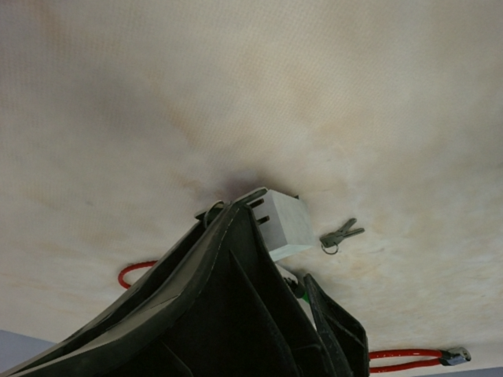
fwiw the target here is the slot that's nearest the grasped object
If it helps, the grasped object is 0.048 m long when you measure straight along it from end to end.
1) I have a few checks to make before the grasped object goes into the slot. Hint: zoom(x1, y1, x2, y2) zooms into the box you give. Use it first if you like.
zoom(180, 160, 300, 280)
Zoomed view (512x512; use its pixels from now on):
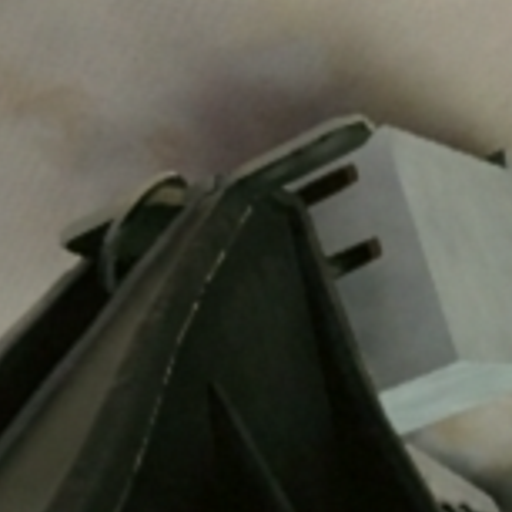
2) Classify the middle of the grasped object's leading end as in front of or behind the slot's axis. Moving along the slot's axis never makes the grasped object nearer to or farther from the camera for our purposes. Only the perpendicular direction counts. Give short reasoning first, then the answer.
Leading end at [333, 276], slot at [319, 273]
Gap along the axis ≈ 1.0 mm
Pushed straight in, it lands at [337, 276]
Its miss has a component of 17.5 px toward the viewer
Scale that way ≈ 5.84 px/mm
Offset = 17.5 / 5.84 = 3.0 mm
=> In front
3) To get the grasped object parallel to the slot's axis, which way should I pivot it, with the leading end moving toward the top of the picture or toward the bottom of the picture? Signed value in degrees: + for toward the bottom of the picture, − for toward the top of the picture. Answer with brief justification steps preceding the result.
Leading end at [333, 276]
30 mm back along its center line: [197, 231]
If it were straight, that would be at [201, 256]
The difference has a component of 24.7 px toward the top of the picture
At about 8.29 px/mm, that's 24.7 / 8.29 = 3.0 mm
Its rear end leans asin(3.0 / 30) = 6° that way, so its leading end points toward the bottom of the picture
=> -6
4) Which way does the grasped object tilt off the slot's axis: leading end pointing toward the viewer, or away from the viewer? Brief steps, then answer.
If it were straight, the grasped object would be seen about 33° from end-on
It's seen about 36° from end-on
Its rear end leans 36 - 33 = 3° away from the viewer, so its leading end points toward the viewer
=> Toward
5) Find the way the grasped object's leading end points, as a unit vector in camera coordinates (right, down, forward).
[0.58, 0.28, 0.77]
